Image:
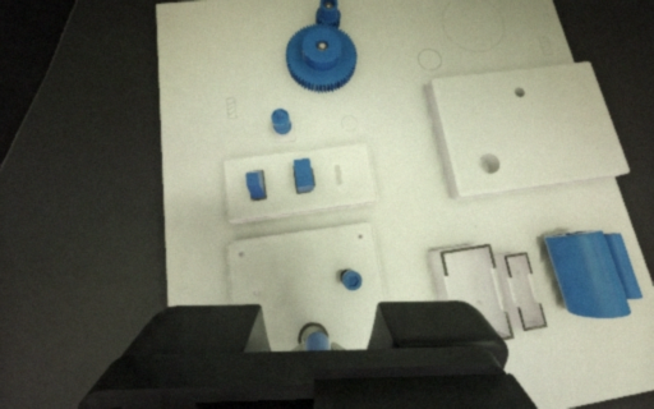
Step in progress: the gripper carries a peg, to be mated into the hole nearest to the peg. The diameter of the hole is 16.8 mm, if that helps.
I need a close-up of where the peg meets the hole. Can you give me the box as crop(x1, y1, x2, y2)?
crop(270, 279, 400, 409)
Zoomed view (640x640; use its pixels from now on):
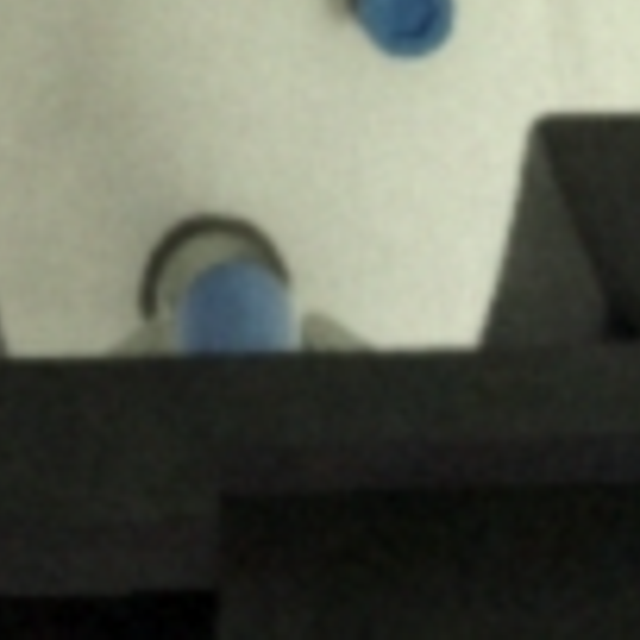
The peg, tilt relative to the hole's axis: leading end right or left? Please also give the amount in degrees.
Right, 1°
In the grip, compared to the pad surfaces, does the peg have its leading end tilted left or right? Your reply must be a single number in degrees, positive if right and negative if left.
0
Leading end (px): x=235, y=321
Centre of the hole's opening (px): x=216, y=296
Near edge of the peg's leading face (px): x=234, y=257
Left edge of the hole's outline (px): x=156, y=298
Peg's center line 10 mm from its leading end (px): x=235, y=349
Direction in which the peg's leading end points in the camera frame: [-0.04, 0.18, 0.98]
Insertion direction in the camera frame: [-0.05, 0.18, 0.98]
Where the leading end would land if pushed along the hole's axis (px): x=234, y=293
